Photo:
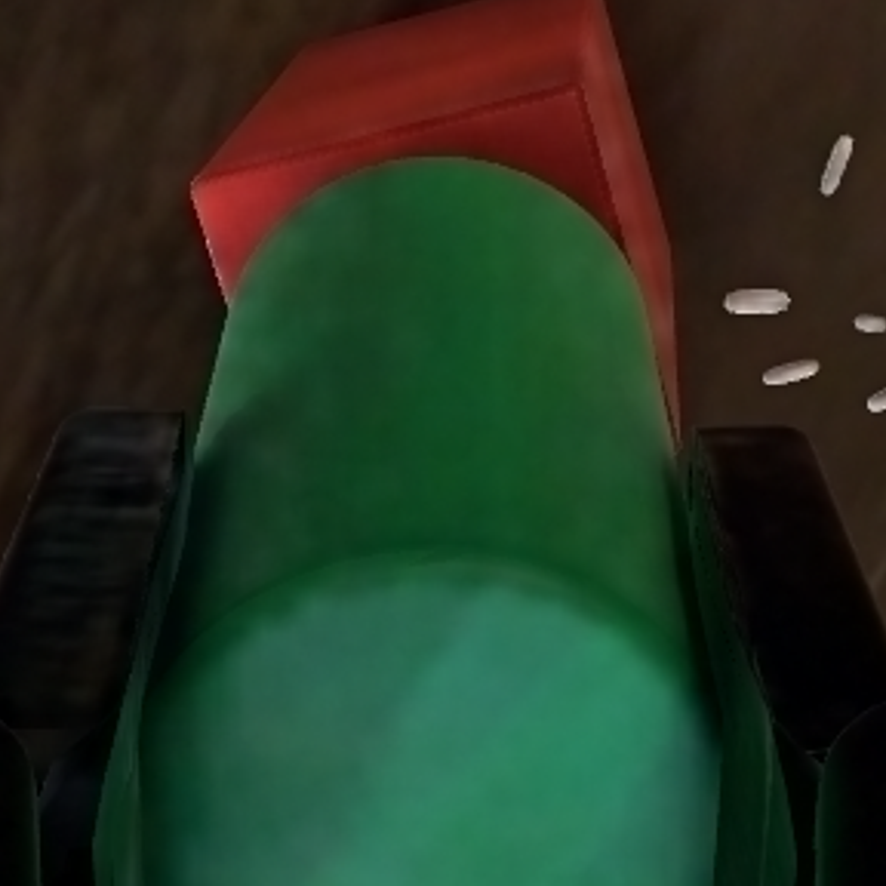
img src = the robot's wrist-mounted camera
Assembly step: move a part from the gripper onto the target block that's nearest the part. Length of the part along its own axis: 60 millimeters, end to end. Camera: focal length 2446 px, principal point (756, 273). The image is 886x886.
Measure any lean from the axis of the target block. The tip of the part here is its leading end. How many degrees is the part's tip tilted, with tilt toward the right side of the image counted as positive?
-6°
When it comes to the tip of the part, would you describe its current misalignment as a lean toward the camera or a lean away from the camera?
Toward
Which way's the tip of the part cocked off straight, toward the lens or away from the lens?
Toward
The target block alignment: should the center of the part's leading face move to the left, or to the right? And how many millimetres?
Left, 0.5 mm
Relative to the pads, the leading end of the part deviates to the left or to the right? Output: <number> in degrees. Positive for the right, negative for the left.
0
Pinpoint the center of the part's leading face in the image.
(439, 347)
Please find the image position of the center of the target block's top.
(439, 322)
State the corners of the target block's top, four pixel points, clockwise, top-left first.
(183, 181), (582, 80), (684, 458), (302, 555)
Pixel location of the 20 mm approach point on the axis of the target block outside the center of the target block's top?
(414, 407)
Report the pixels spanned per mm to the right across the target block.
14.1
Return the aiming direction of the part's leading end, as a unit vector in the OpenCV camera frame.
[-0.12, -0.36, 0.93]
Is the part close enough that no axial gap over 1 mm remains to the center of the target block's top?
No
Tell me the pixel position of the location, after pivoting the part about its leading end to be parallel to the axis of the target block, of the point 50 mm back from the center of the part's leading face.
(361, 630)
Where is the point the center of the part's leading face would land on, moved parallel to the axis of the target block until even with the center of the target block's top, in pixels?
(446, 324)
